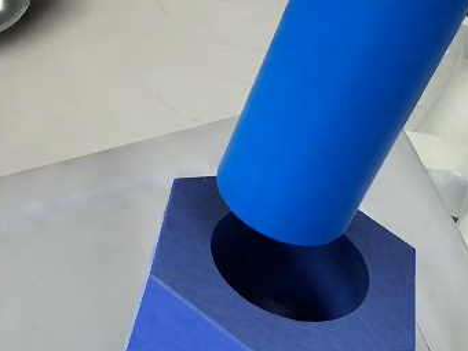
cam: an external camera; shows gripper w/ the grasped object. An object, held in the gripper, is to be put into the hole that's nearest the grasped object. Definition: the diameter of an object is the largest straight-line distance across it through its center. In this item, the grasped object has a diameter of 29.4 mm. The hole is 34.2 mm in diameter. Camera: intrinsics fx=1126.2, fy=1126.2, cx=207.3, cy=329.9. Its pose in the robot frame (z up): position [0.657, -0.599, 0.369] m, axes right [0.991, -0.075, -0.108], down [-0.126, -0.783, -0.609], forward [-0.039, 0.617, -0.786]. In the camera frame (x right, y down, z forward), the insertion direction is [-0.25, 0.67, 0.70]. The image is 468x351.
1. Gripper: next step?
Swing the object's rear end 4° to the left, pivoting on its leading end. Shift the object 6.5 mm to the right and 8.1 mm toward the viewer. Then guide it straight in.
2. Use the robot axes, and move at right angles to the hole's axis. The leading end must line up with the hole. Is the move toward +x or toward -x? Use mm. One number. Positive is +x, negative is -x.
2.9
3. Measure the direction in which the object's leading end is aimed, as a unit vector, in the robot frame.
[-0.41, -0.04, -0.91]
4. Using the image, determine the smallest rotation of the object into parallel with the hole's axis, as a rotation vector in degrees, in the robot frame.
[-1, -3, 1]
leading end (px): (283, 195)
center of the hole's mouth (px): (290, 260)
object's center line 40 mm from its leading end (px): (361, 35)
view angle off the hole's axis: 50°
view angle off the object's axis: 53°
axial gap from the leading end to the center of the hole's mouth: 8.6 mm
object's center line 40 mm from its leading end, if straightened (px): (349, 30)
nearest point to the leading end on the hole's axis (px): (303, 230)
